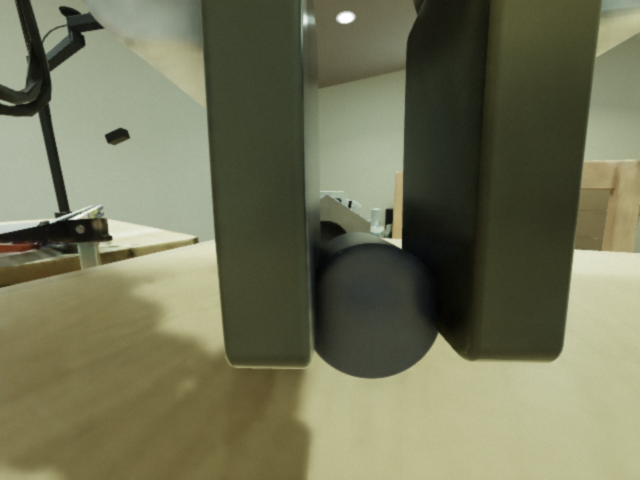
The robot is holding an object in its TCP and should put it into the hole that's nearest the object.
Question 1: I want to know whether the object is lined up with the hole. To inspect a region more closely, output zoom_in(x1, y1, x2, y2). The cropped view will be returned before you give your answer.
zoom_in(220, 100, 430, 310)
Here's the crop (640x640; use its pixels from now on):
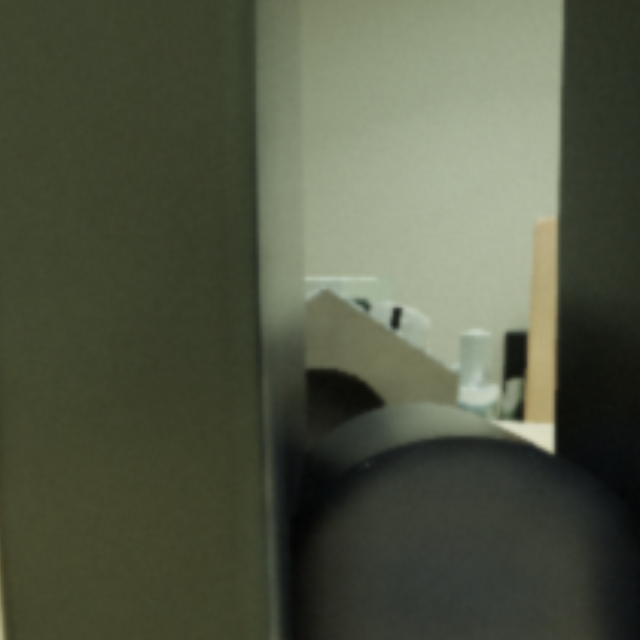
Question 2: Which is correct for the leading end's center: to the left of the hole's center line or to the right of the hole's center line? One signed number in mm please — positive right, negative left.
5
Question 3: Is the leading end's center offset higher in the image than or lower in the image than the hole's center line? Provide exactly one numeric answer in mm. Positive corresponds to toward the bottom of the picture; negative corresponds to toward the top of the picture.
-3
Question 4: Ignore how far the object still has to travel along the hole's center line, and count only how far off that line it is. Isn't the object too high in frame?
Yes
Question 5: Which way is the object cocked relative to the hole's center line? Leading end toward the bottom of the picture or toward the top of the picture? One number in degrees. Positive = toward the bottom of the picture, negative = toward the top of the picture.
5
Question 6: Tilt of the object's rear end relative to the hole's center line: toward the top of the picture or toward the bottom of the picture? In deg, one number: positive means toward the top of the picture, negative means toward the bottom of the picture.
5
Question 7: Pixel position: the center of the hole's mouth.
(319, 445)
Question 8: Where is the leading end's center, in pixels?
(416, 547)
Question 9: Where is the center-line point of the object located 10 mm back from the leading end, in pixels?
(444, 610)
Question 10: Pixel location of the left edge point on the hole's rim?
(242, 444)
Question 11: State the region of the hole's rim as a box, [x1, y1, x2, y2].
[242, 368, 396, 518]
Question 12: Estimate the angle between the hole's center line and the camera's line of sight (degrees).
12
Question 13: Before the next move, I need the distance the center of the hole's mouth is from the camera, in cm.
8.4 cm
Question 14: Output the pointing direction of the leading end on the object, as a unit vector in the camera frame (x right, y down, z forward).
[0.03, -0.10, 0.99]
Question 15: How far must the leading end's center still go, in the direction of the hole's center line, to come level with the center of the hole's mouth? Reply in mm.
Hard to tell from nearly end-on: roughly 34 to 45 mm. A look from the side would settle it.
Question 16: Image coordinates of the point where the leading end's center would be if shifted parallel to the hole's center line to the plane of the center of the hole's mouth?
(367, 413)
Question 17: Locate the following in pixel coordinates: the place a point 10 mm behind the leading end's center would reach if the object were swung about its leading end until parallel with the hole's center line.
(446, 631)
